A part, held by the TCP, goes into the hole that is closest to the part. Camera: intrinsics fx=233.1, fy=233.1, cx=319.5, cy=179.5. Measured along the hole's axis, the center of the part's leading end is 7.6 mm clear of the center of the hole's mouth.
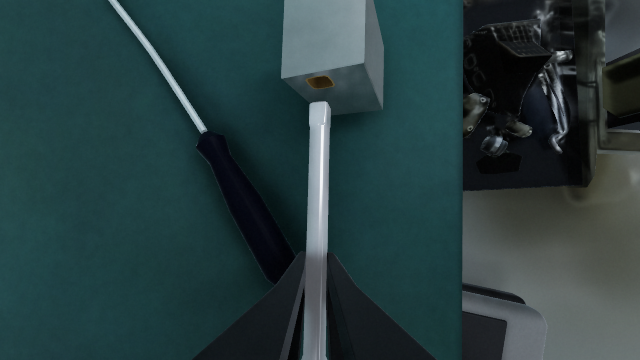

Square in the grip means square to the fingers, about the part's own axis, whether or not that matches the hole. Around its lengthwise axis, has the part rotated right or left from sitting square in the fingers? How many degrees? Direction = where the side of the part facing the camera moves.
17 deg left

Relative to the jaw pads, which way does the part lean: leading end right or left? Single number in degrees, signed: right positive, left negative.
0

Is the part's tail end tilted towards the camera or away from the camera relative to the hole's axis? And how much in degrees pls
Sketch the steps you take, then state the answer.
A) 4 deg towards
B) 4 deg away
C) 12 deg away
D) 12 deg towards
If it were straight, the part would be seen about 68° from end-on
It's seen about 64° from end-on
Its tail end leans 68 - 64 = 4° towards the camera, so its leading end points away from the camera
So: A

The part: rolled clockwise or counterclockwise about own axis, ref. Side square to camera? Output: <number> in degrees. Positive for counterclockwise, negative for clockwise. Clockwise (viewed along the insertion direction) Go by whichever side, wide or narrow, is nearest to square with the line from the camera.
+16

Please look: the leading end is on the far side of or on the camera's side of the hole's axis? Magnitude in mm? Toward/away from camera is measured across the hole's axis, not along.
8.2 mm to the far side

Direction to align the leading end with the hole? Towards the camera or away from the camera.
towards

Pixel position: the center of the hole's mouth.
(320, 82)

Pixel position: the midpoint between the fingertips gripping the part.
(316, 262)

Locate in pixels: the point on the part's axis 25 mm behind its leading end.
(319, 152)

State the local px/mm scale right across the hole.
2.1

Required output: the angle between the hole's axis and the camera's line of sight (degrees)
64

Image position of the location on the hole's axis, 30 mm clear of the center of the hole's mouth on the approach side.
(318, 144)

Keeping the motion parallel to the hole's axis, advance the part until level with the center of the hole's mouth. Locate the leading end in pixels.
(320, 90)

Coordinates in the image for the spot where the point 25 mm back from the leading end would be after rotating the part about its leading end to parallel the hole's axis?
(318, 152)
